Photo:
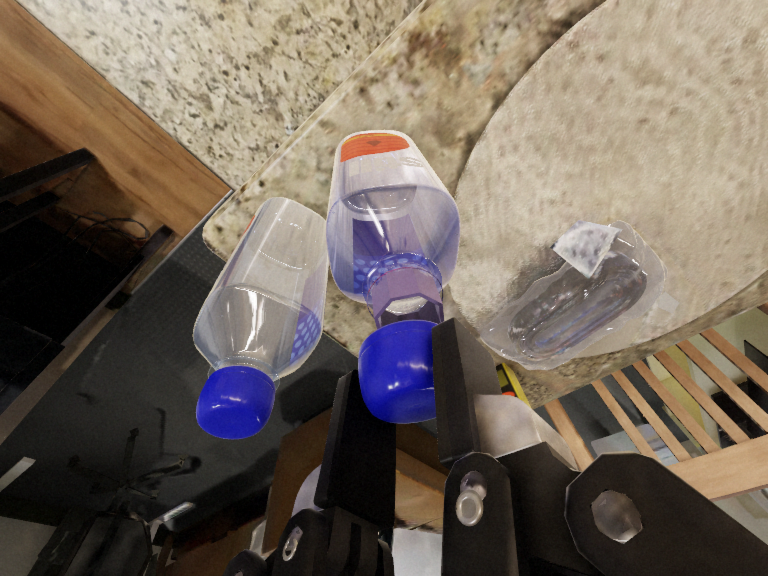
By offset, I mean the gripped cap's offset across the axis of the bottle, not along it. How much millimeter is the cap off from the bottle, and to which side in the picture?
3.3 mm to the left

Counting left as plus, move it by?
-3.3 mm

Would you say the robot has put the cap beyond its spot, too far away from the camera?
No

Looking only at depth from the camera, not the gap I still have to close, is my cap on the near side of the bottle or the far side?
It's on the near side.

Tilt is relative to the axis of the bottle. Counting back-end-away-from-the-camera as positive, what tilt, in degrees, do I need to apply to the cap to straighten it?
-11 degrees

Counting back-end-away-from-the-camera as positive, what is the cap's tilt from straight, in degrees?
11 degrees

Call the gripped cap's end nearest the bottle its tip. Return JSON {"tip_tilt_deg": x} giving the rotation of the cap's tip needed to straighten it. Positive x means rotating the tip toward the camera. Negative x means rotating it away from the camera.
{"tip_tilt_deg": -11}
